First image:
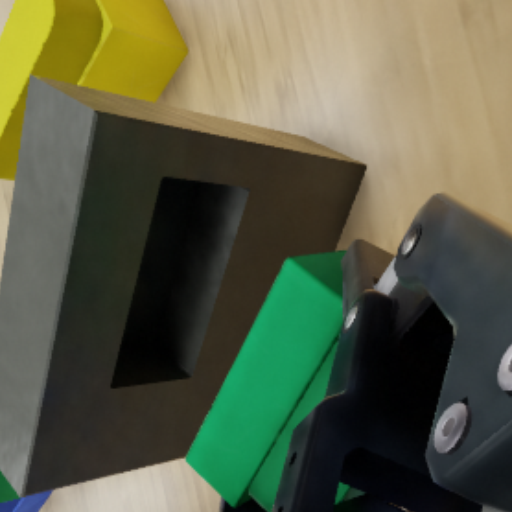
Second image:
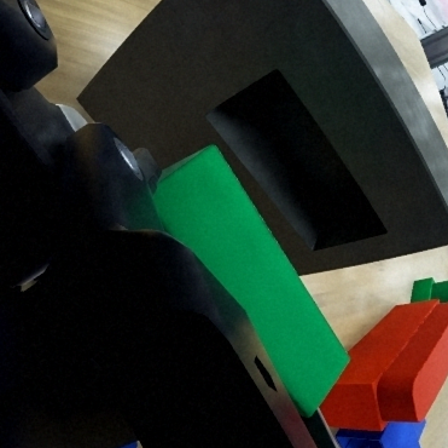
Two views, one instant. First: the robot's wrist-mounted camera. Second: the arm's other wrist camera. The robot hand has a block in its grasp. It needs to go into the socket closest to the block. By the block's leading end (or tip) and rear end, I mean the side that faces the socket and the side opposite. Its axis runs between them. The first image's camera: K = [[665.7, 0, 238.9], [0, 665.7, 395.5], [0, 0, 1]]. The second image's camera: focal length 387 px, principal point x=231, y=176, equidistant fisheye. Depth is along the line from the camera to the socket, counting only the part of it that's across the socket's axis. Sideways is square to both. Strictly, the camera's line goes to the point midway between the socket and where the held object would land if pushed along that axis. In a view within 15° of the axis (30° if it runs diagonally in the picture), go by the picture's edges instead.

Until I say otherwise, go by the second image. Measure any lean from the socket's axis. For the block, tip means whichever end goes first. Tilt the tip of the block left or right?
Left
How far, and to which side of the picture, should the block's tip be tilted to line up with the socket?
13° to the left
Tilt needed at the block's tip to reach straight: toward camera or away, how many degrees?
Away, 3°
